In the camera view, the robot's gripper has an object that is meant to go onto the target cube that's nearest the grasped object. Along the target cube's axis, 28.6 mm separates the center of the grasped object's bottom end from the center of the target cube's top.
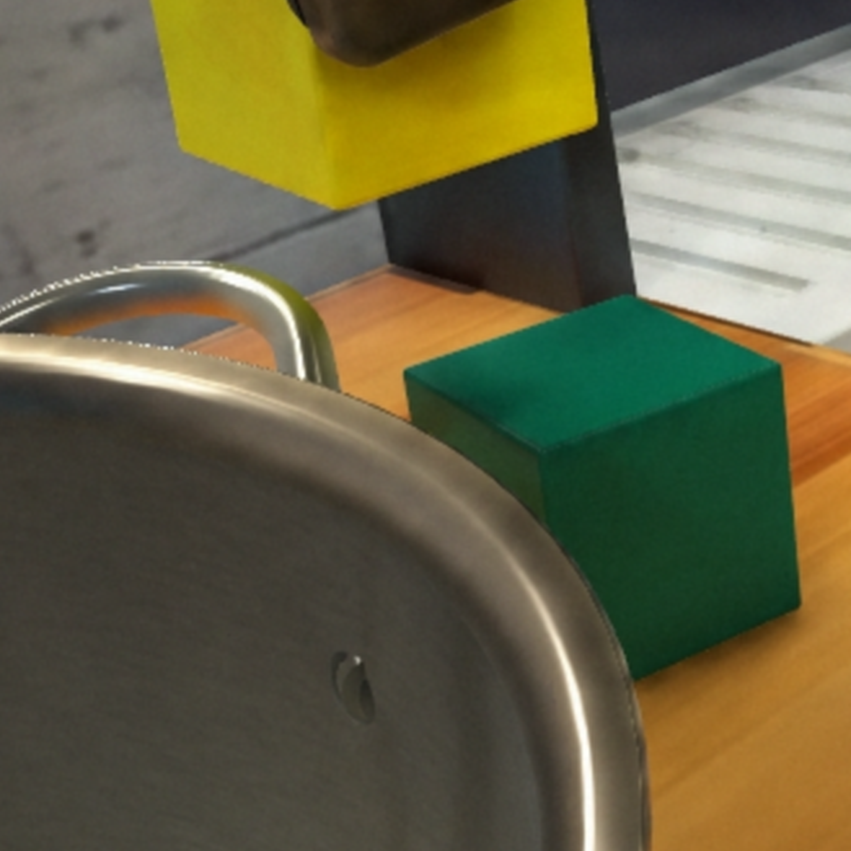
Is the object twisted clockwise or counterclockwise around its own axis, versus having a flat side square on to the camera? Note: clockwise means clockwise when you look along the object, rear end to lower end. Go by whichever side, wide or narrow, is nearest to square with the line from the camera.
counterclockwise

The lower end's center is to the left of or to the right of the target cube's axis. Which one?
left

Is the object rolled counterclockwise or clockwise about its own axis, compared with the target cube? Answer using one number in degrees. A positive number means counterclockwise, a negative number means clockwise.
6

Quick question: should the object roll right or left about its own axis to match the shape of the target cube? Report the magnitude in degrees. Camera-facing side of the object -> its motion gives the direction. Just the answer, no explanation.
left, 6°

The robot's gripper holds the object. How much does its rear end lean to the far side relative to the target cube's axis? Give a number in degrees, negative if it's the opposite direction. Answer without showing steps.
-1

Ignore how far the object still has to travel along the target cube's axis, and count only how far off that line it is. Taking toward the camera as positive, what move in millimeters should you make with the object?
-7.1 mm
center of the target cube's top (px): (587, 364)
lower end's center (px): (387, 140)
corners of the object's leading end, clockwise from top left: (178, 152), (427, 79), (601, 127), (337, 214)
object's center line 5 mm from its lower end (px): (379, 88)
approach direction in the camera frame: [0.10, 0.91, 0.40]
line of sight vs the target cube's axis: 67°
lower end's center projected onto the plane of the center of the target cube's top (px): (431, 414)
